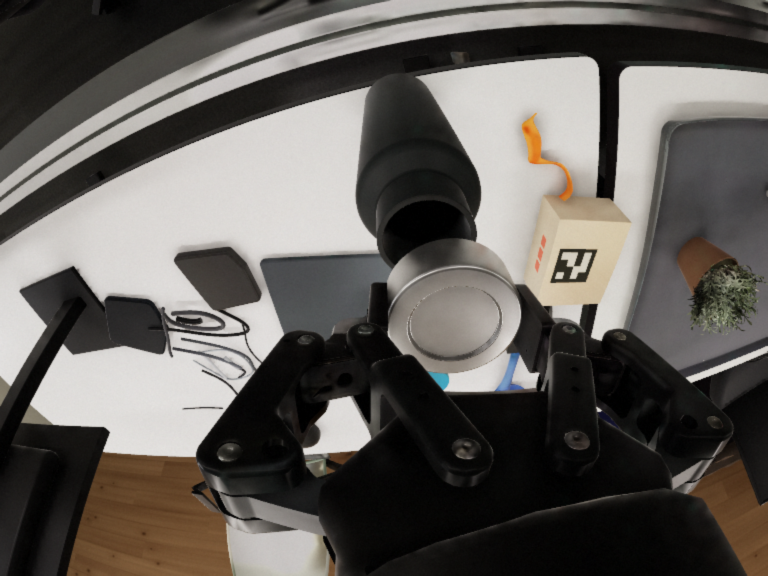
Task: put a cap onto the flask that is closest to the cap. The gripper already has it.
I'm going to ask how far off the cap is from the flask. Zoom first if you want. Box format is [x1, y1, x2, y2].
[320, 120, 580, 380]
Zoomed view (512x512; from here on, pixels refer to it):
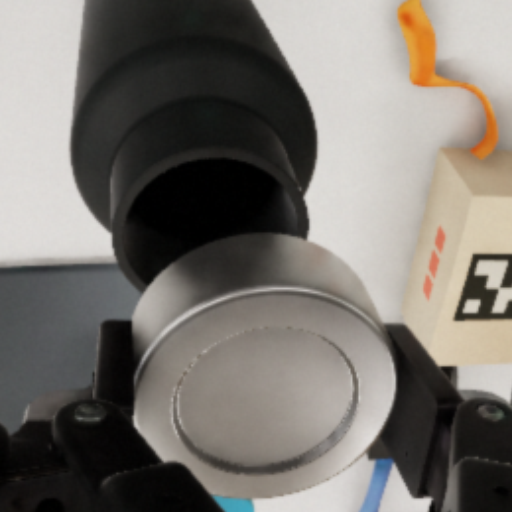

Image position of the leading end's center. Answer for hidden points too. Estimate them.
(253, 344)

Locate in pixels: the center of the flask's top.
(211, 236)

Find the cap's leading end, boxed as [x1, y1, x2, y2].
[127, 232, 374, 437]

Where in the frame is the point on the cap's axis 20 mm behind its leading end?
(265, 400)

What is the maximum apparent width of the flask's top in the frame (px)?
199 px

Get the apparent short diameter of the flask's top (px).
165 px

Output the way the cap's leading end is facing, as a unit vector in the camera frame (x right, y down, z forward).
[0.00, -0.56, 0.83]

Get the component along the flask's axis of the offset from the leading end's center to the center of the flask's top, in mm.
27.2 mm

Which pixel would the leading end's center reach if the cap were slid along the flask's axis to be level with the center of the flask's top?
(237, 272)

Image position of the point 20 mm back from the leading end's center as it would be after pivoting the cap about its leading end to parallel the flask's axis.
(266, 409)

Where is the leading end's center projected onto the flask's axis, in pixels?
(224, 307)

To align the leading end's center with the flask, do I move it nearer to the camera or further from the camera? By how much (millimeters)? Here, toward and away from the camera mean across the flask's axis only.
Nearer, 12.2 mm

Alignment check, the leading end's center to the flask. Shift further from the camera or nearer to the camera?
Nearer

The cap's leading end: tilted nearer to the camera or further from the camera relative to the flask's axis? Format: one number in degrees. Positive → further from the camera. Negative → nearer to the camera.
7

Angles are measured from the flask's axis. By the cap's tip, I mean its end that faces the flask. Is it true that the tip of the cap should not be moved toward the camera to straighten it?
No
